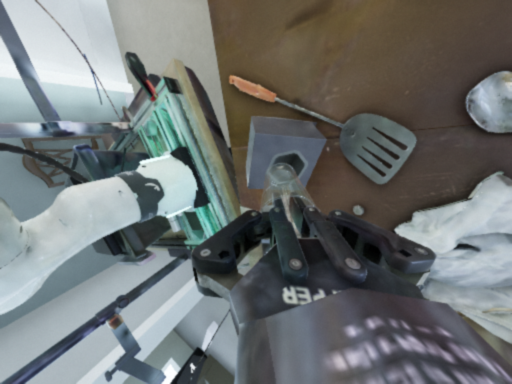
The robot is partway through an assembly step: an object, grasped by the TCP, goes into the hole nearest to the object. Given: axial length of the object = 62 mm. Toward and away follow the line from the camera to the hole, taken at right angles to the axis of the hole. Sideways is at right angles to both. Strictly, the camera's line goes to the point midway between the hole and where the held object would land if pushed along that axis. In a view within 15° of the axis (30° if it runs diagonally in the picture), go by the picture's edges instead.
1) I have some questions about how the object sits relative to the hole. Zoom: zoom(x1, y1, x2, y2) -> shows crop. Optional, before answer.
zoom(220, 130, 320, 230)
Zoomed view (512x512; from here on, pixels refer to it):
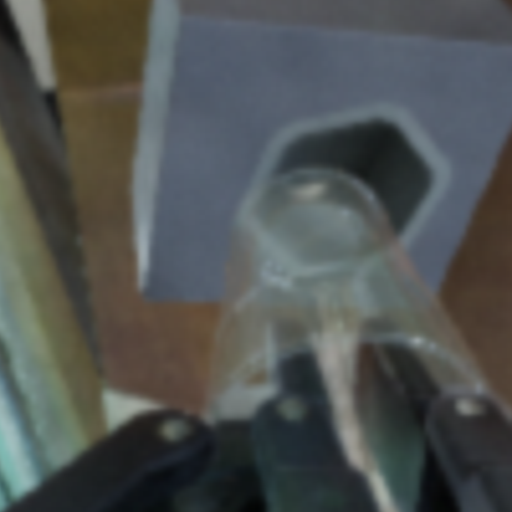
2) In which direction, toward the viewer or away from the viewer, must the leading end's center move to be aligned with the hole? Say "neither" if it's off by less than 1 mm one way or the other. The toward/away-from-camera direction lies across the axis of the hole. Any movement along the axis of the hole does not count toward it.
away
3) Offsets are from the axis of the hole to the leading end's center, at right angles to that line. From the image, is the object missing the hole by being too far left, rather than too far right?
Yes
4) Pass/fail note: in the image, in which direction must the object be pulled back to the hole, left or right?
Right
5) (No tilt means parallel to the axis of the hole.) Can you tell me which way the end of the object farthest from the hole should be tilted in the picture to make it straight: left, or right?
Right
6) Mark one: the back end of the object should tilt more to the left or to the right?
right
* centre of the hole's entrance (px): [343, 197]
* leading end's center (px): [306, 227]
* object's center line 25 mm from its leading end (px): [320, 299]
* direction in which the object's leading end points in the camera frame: [-0.01, -0.70, 0.71]
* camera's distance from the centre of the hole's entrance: 21.8 cm
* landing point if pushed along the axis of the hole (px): [293, 188]
